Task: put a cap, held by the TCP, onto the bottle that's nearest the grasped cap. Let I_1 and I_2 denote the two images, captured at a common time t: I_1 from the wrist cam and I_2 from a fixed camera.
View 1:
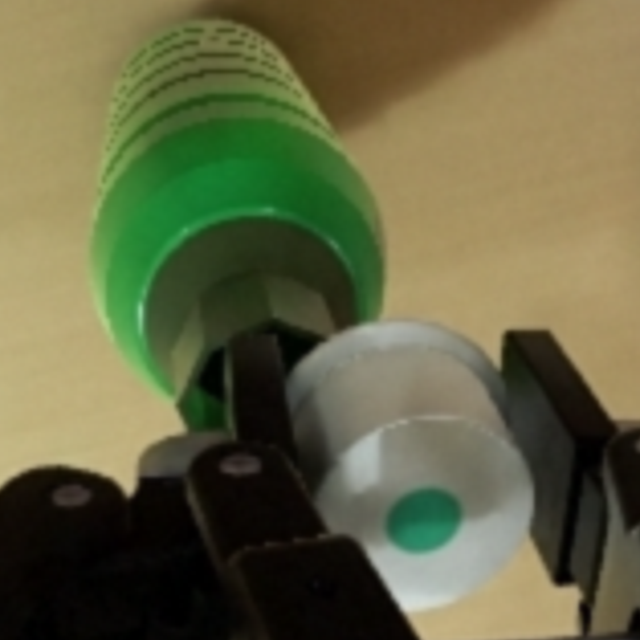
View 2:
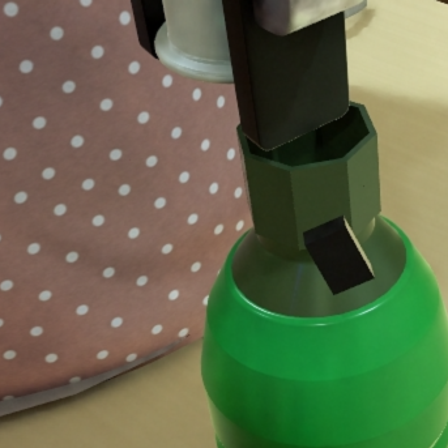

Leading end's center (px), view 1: [389, 430]
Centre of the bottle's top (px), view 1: [270, 406]
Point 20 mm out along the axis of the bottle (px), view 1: [285, 471]
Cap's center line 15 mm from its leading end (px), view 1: [411, 486]
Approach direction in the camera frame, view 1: [-0.06, -0.36, 0.93]
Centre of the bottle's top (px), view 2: [306, 129]
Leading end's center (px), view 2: [245, 41]
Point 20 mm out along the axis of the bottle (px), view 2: [297, 40]
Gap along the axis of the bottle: 14.7 mm
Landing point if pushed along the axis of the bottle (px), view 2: [254, 104]
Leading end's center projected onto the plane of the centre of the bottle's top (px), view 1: [370, 385]
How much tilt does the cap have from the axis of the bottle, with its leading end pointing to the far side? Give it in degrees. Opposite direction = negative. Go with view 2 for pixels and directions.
-0.6
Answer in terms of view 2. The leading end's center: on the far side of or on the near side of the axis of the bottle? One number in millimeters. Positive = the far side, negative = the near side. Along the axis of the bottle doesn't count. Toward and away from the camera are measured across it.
+12.2
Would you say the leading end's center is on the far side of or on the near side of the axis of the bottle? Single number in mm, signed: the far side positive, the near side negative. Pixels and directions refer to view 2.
+12.2
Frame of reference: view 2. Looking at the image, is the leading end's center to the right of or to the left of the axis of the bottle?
Left
